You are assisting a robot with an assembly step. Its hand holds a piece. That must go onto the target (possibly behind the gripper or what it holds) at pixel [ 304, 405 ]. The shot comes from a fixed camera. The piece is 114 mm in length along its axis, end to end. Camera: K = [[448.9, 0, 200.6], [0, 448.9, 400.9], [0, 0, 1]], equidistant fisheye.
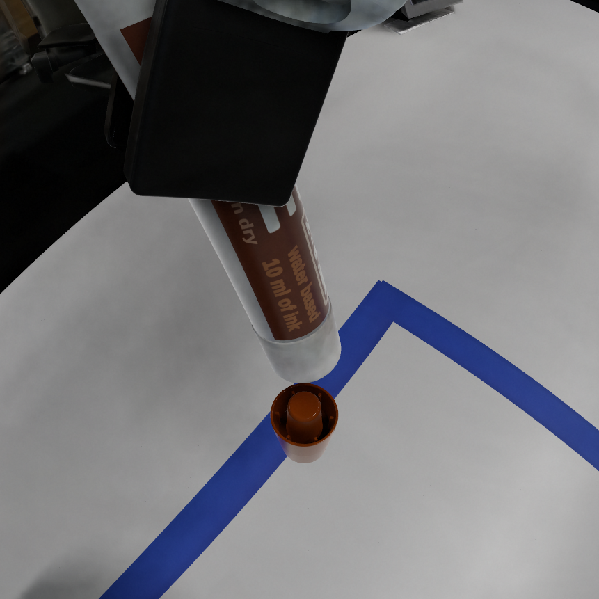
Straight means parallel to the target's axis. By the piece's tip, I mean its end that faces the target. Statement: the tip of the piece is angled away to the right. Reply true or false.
true
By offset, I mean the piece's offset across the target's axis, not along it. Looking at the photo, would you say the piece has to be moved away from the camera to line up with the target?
No
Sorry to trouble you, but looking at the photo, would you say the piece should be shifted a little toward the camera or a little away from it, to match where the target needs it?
toward
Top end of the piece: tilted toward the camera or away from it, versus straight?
Away
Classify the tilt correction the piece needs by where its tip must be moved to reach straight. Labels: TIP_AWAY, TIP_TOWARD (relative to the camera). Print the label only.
TIP_AWAY
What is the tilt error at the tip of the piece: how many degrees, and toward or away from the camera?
4° toward the camera
